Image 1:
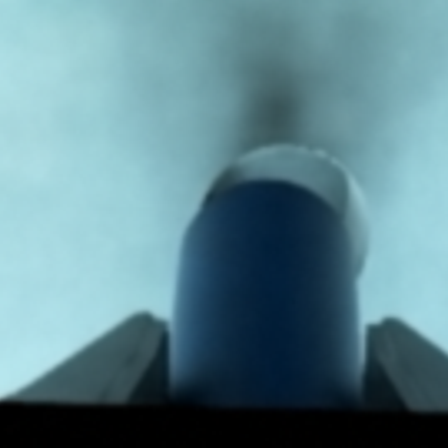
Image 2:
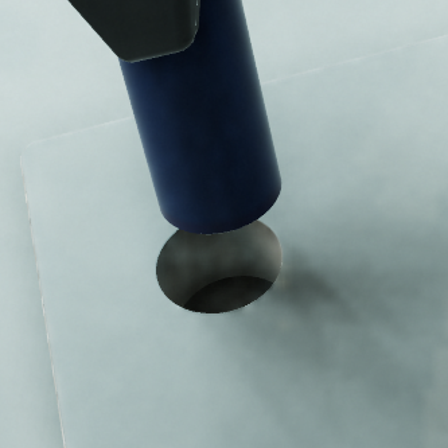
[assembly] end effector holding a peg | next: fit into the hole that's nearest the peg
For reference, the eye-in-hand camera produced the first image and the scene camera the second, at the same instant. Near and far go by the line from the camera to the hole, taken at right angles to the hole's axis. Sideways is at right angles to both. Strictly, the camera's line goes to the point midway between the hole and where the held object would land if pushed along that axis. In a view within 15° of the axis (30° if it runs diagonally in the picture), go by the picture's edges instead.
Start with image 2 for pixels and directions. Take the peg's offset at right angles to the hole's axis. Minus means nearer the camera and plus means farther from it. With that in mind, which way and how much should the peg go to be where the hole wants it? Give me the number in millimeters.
-1.4 mm
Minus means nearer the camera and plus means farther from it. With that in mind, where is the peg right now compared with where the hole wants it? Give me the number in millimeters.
+1.4 mm
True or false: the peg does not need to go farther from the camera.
True
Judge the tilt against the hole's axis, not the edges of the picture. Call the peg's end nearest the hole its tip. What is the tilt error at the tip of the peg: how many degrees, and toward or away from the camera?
9° toward the camera
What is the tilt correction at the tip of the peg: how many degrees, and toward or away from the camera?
9° away from the camera
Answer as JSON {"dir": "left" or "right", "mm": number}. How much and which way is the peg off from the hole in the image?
{"dir": "right", "mm": 2.5}
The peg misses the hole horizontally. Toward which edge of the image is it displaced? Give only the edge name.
right
